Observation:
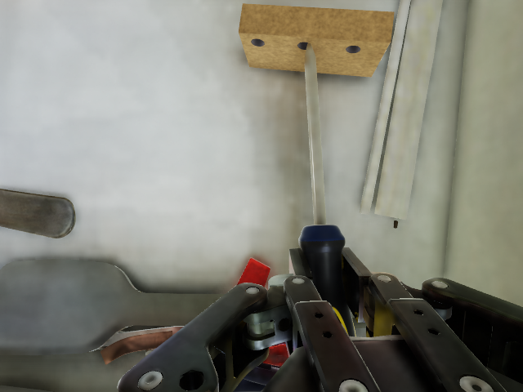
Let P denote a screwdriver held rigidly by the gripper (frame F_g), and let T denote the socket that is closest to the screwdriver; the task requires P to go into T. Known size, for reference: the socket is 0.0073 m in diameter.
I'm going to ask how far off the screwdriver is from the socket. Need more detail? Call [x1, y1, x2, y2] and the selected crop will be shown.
[240, 0, 340, 100]
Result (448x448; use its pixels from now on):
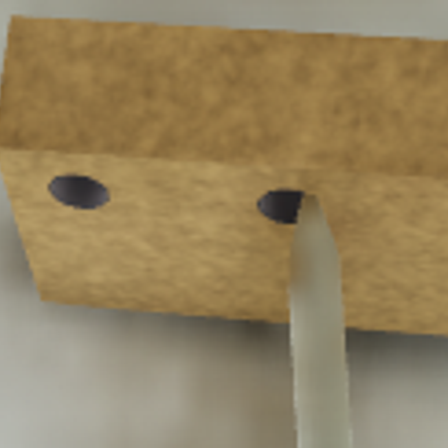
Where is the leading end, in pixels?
(309, 199)
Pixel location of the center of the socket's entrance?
(288, 207)
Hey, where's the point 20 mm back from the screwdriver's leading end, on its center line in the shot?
(319, 352)
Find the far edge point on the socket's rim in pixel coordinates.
(287, 222)
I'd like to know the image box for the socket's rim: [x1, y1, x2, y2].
[260, 190, 317, 222]
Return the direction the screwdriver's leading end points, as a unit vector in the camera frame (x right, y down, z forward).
[-0.05, -0.99, 0.11]
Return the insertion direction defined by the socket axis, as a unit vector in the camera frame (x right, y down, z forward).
[0.14, -0.99, 0.05]
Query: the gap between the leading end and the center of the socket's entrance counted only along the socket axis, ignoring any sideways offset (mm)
1.6 mm
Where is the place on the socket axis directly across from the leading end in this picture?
(287, 218)
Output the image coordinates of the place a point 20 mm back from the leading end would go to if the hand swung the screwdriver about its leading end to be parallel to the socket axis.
(288, 356)
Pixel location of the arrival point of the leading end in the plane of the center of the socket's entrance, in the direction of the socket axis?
(311, 186)
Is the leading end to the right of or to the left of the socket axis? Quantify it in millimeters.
Right, 2.4 mm
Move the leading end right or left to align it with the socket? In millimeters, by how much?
Left, 2.4 mm
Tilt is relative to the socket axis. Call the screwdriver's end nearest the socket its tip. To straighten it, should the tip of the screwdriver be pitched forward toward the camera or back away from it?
The tip should be pitched forward toward the camera.
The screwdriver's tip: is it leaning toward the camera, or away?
away
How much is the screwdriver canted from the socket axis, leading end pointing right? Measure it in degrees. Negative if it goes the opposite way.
-11
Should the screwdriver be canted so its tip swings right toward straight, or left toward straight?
Right
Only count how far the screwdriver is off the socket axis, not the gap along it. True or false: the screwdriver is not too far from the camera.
True
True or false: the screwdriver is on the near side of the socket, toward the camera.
True
